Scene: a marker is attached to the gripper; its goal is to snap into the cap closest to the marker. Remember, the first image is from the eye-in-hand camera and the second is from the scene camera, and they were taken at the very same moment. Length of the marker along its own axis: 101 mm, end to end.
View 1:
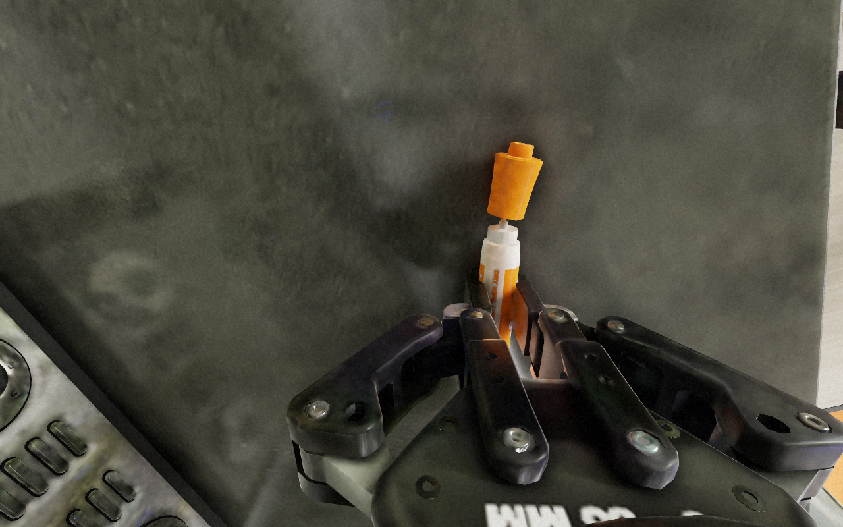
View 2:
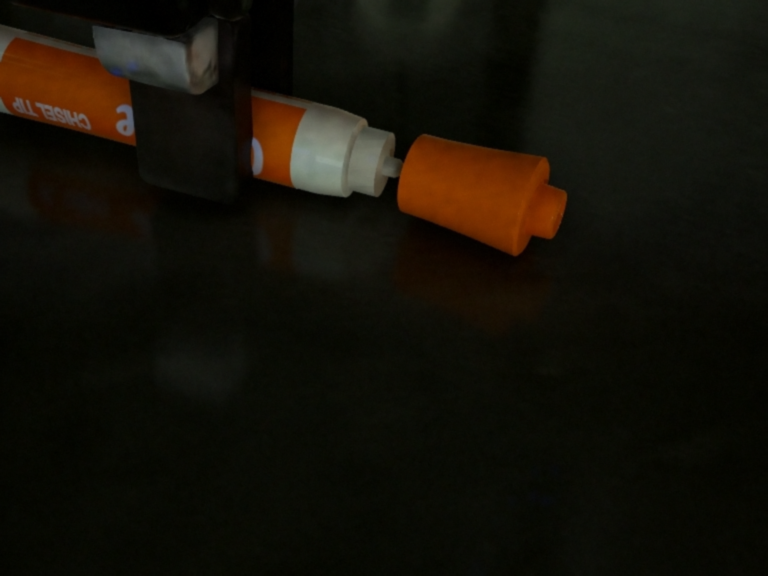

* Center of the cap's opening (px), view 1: [505, 214]
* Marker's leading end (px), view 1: [503, 219]
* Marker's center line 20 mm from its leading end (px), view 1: [499, 262]
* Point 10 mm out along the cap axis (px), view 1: [499, 236]
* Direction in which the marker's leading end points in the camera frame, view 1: [0.01, -0.93, -0.37]
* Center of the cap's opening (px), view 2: [414, 173]
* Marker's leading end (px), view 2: [403, 170]
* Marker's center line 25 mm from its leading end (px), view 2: [283, 139]
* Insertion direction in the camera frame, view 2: [0.90, 0.31, -0.31]
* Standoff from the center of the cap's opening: 2 mm
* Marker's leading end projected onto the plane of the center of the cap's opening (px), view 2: [414, 173]
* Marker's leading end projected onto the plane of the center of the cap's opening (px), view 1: [505, 214]
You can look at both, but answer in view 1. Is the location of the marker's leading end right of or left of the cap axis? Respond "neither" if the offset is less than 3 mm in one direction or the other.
neither
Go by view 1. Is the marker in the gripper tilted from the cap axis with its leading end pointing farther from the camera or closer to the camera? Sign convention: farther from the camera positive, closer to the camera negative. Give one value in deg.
1
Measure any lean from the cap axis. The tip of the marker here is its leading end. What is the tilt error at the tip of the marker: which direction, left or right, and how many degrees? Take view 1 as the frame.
Left, 8°
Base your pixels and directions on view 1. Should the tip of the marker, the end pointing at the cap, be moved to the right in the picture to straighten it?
Yes
